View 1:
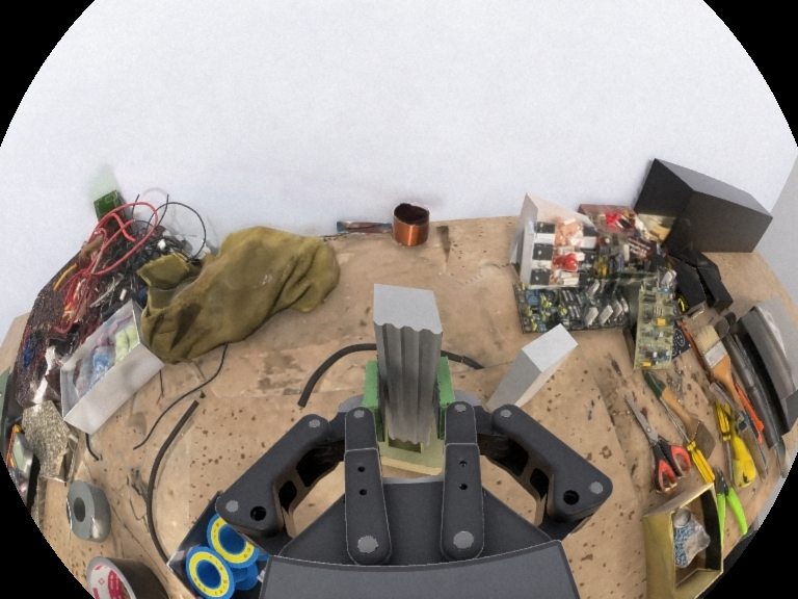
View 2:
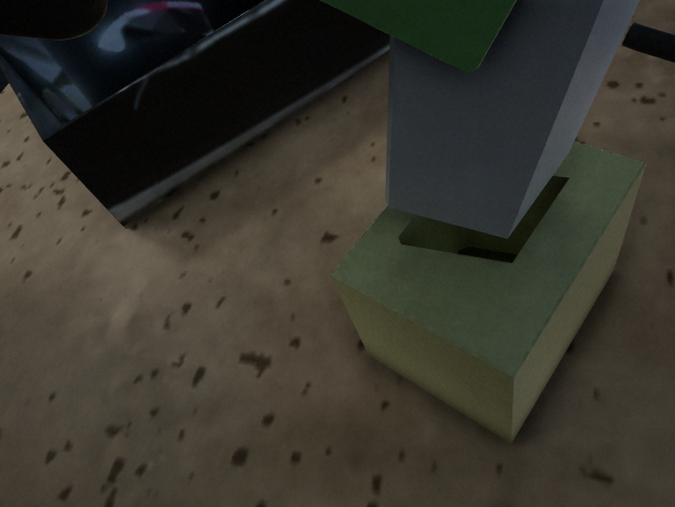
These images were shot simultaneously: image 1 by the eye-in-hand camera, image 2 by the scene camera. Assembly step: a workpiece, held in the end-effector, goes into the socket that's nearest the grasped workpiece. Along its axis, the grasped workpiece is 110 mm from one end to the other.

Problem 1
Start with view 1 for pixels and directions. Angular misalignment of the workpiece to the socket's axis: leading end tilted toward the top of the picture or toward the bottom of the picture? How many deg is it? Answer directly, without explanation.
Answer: 12° down
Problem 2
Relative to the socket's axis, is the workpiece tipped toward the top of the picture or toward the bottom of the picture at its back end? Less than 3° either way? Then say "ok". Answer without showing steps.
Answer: up
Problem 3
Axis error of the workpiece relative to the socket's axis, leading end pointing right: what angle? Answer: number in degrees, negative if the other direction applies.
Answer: 0
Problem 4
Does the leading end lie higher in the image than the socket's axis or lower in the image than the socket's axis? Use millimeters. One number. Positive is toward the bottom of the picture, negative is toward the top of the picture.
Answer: 0
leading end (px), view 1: [407, 425]
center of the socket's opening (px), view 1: [402, 431]
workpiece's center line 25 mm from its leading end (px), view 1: [407, 407]
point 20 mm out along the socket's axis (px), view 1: [402, 424]
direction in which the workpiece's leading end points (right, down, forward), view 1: [0.03, 0.78, 0.62]
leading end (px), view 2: [476, 177]
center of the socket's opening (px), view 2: [481, 209]
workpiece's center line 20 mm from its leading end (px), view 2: [492, 115]
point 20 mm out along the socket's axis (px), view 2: [478, 155]
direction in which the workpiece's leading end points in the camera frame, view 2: [0.06, 0.50, 0.87]
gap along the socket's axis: 17 mm
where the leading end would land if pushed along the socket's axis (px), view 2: [479, 221]
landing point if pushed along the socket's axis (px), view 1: [407, 430]
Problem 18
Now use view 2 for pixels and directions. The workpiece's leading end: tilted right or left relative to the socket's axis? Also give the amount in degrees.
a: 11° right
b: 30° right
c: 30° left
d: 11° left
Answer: d
